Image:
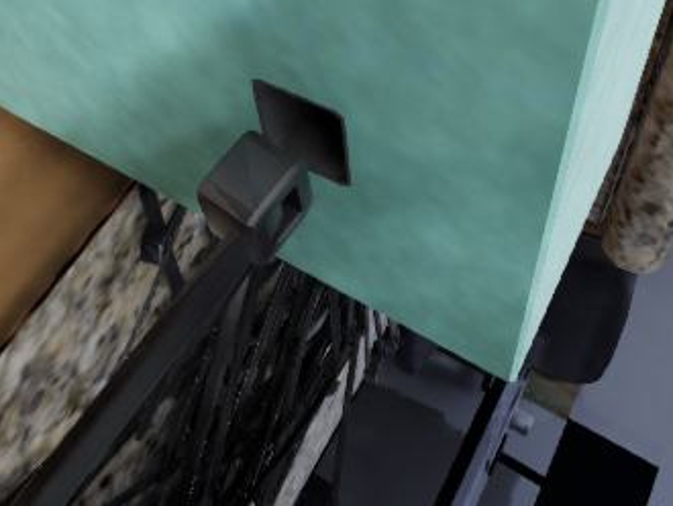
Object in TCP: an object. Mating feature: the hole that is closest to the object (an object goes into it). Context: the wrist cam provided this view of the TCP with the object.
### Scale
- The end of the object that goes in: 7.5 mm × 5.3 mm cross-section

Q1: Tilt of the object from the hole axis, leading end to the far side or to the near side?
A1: near side

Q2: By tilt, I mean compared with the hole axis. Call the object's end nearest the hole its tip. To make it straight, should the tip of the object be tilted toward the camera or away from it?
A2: The tip should be tilted 3° away from the camera.

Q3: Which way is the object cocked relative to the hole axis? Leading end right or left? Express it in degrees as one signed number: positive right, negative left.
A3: 3

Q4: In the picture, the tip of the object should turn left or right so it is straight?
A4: left

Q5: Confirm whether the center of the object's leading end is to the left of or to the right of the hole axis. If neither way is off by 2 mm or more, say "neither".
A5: neither

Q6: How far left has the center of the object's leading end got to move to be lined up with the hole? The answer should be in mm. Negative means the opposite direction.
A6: 0

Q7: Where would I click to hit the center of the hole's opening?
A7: (301, 134)

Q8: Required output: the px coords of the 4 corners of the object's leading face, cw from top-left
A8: (252, 119), (311, 151), (319, 201), (265, 170)

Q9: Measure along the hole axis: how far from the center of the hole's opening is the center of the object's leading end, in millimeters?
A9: 3 mm

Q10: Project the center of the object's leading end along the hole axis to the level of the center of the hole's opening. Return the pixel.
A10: (304, 135)

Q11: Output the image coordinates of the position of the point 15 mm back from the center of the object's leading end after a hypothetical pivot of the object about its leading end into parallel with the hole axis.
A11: (172, 331)
